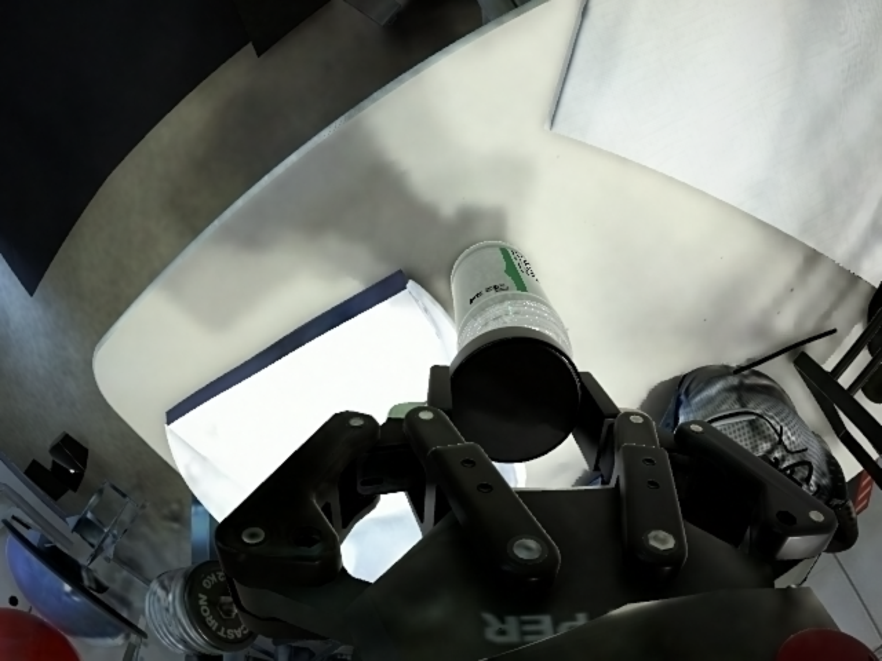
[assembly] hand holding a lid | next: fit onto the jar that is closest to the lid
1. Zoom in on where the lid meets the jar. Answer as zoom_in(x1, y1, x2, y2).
zoom_in(390, 250, 640, 500)
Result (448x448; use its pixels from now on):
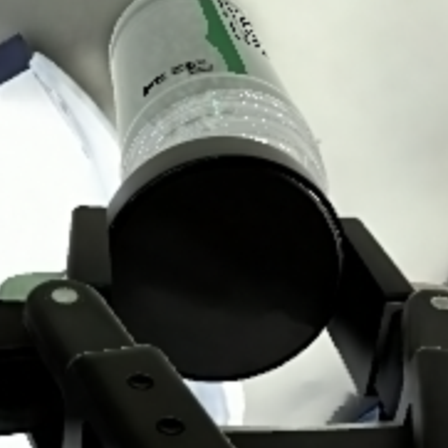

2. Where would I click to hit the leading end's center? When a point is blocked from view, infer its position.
[217, 250]

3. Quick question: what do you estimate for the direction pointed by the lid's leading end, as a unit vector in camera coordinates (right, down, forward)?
[0.02, -0.29, 0.96]

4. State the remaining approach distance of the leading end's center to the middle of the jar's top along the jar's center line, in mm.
9.1 mm

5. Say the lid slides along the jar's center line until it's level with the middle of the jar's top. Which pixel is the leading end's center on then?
[211, 226]

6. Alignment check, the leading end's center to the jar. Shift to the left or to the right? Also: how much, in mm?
5.1 mm right

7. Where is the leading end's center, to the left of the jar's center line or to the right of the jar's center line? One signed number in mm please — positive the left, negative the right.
5.1

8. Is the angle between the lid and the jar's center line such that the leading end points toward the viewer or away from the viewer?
Away

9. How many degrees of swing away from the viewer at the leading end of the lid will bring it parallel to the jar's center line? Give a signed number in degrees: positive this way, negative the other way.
-11

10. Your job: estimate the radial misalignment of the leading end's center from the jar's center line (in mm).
5.1
